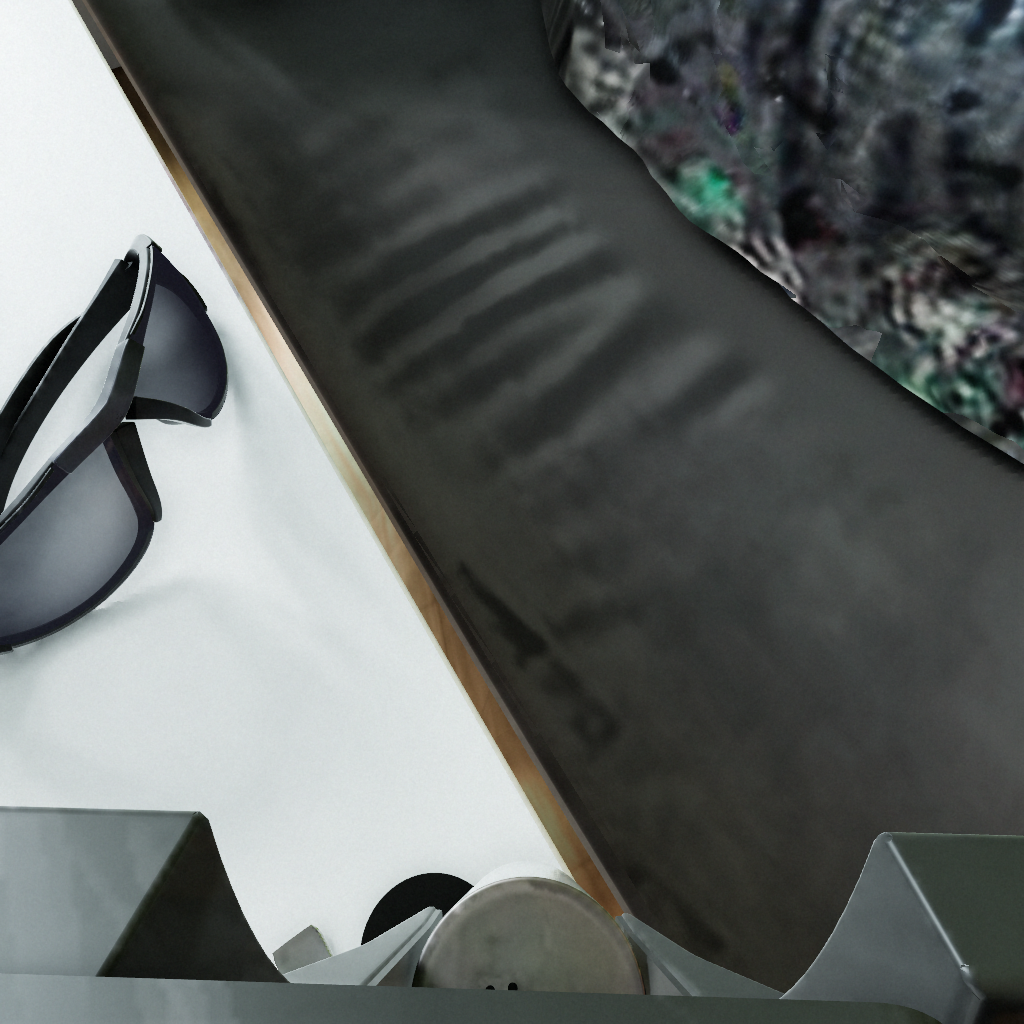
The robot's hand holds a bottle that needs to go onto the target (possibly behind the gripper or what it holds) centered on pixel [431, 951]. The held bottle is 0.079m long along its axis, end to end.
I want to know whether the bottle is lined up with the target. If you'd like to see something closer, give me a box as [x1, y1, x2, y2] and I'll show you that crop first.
[220, 474, 770, 1024]
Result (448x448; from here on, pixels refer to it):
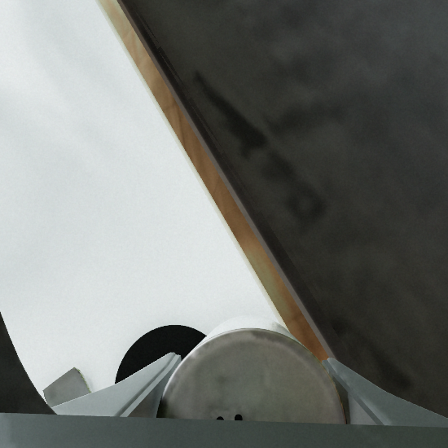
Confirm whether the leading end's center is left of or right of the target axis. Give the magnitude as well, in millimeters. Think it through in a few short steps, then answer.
Leading end at (250, 378), target at (172, 388)
Gap along the axis ≈ 3.2 mm
Pushed straight on, it lands at (250, 378)
Its miss has a component of 78.2 px right
Scale that way ≈ 3.58 px/mm
Offset = 78.2 / 3.58 = 21.8 mm
So: 21.8 mm right
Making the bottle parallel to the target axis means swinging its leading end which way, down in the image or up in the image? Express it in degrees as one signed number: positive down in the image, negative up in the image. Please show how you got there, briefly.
Leading end at (250, 378)
50 mm back along its center line: (250, 407)
If it were straight, that would be at (246, 388)
The difference has a component of 18.8 px down in the image
At about 5.54 px/mm, that's 18.8 / 5.54 = 3.4 mm
Its back end leans asin(3.4 / 50) = 4° that way, so its leading end points up in the image
So: 4
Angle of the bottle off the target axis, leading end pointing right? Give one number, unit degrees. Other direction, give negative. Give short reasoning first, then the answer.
Leading end at (250, 378)
50 mm back along its center line: (250, 407)
If it were straight, that would be at (246, 388)
The difference has a component of 4.2 px right
At about 4.86 px/mm, that's 4.2 / 4.86 = 0.9 mm
Its back end leans asin(0.9 / 50) = 1° that way, so its leading end points left
So: -1
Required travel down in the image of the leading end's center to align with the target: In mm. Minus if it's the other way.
2.7
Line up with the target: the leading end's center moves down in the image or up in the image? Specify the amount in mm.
2.7 mm down
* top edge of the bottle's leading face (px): (250, 315)
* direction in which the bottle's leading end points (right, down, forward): [0.02, 0.37, 0.93]
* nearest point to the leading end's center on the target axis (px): (170, 389)
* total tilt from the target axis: 4°
